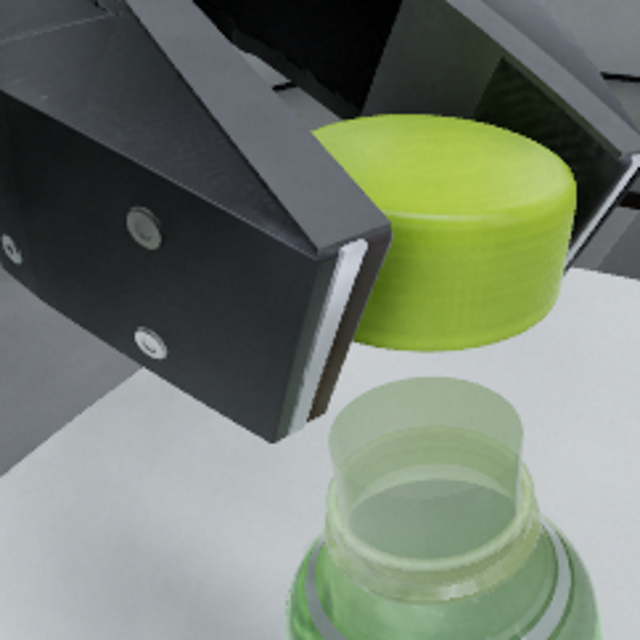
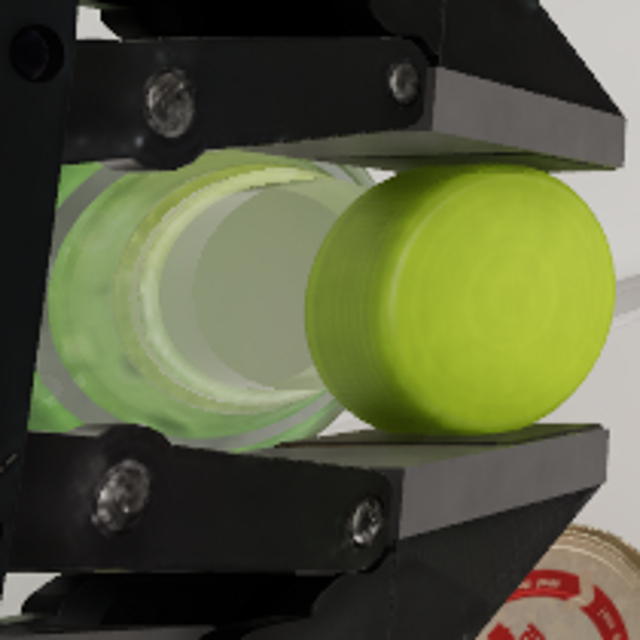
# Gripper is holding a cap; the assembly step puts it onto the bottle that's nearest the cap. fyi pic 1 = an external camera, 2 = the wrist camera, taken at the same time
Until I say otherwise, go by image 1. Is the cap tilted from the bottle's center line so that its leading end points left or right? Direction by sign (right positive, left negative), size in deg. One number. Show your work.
Leading end at [418, 264]
10 mm back along its center line: [425, 176]
If it were straight, that would be at [414, 172]
The difference has a component of 10.0 px right
At about 10.26 px/mm, that's 10.0 / 10.26 = 1.0 mm
Its tail end leans asin(1.0 / 10) = 6° that way, so its leading end points left
=> -6
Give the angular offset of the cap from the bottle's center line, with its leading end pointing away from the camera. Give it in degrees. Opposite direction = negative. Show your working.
If it were straight, the cap would be seen about 67° from end-on
It's seen about 60° from end-on
Its tail end leans 67 - 60 = 7° closer to the camera, so its leading end points farther from the camera
=> 7
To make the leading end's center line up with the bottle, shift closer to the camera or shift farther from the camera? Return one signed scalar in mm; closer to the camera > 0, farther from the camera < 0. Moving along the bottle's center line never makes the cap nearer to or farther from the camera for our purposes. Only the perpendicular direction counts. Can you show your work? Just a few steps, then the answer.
Image 1: leading end at [418, 264], bottle at [425, 430]
Image 2: leading end at [439, 298], bottle at [316, 283]
Let g be the gap along the axis, d the offset away from image 1's camera, and s the offset to the right in image 1
s ≈ 0.4 mm
In image 1 it looks 17.2 mm out along the axis: 0.79 g + 0.61 d = 17.2
In image 2 it looks 11.9 mm out along the axis: 0.37 g - 0.66 d + 0.66 s = 11.9
Solving: g = 24.7 mm, d = -3.8 mm
=> -3.8
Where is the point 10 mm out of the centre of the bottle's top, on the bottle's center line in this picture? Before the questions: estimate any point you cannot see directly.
[420, 364]
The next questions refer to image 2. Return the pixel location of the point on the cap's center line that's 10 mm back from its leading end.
[498, 297]
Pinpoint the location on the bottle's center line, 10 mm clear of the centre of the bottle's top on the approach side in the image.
[352, 281]
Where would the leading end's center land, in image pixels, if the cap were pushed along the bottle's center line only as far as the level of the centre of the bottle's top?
[342, 301]
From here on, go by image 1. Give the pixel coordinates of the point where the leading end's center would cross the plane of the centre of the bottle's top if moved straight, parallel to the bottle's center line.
[429, 448]
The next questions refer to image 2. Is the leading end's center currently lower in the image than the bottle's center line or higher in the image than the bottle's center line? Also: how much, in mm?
2.4 mm lower
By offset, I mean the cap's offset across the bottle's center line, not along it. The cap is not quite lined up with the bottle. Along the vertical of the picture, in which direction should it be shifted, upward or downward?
Upward
